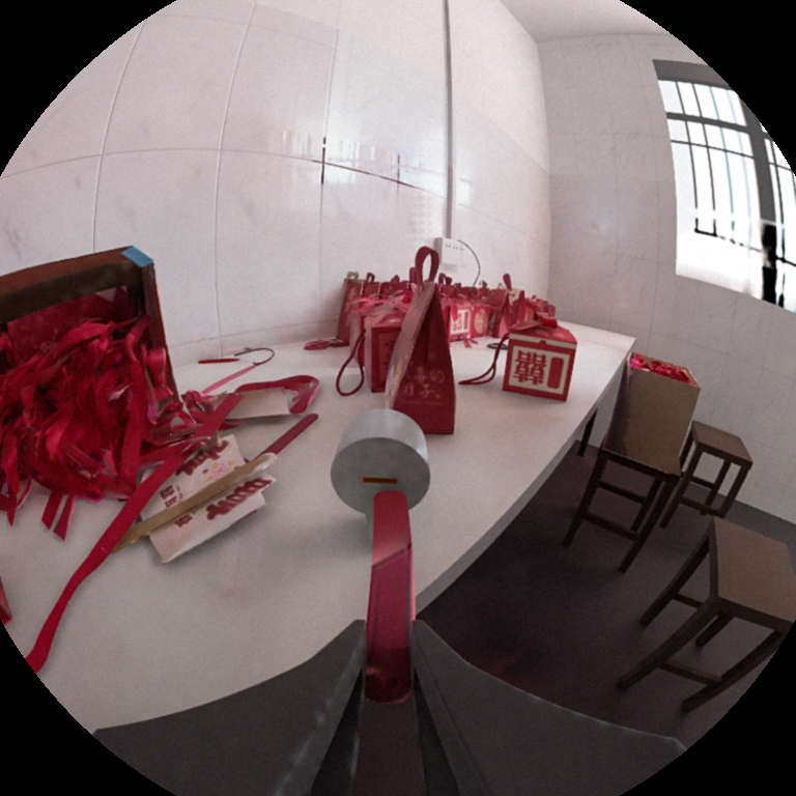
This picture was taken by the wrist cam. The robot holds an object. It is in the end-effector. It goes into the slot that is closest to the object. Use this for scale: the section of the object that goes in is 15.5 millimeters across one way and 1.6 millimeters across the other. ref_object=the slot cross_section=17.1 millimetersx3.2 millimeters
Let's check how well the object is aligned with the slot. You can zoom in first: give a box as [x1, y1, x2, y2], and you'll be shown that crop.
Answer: [320, 430, 460, 570]
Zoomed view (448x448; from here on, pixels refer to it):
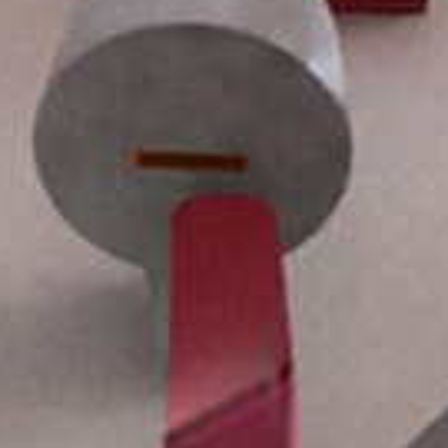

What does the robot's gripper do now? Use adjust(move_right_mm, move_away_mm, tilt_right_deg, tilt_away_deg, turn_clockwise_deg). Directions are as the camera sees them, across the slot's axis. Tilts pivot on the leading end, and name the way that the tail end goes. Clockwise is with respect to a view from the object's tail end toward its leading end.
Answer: adjust(-5.6, 0.6, 0, -1, 0)

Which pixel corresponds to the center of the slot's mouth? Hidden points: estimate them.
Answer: [191, 161]

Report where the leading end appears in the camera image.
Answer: [226, 196]

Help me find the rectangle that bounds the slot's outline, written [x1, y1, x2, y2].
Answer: [136, 151, 246, 171]

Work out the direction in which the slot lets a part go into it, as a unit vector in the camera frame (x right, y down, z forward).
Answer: [0.00, -0.37, 0.93]

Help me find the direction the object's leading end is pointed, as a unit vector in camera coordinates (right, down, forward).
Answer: [0.00, -0.37, 0.93]

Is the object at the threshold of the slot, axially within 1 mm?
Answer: No

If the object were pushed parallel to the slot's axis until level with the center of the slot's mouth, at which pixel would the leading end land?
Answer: [227, 160]
